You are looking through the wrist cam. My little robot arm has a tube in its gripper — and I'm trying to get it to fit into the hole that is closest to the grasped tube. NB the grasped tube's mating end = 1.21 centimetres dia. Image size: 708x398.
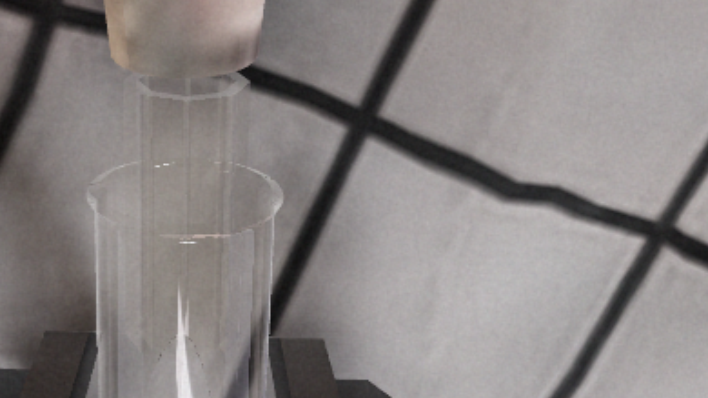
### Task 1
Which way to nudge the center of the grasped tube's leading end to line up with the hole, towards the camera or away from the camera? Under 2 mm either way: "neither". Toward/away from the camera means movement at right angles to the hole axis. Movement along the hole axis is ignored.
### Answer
neither
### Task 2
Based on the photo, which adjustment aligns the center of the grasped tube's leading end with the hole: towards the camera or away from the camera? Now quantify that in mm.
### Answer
towards, 1.6 mm
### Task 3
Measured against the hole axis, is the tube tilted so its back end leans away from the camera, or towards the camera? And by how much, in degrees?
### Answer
towards, 1 deg
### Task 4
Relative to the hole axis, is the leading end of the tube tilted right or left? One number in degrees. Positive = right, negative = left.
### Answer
1
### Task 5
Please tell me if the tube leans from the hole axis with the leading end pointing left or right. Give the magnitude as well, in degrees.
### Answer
right, 1 deg
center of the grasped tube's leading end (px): [187, 80]
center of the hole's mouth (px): [184, 55]
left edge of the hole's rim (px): [117, 56]
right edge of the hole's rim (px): [251, 55]
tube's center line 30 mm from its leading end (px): [183, 337]
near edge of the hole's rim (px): [184, 77]
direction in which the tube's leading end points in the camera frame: [0.02, -0.91, -0.42]
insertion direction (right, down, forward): [0.00, -0.90, -0.44]
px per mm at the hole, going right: 10.0
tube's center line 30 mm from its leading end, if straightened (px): [189, 334]
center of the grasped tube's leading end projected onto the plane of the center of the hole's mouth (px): [186, 50]
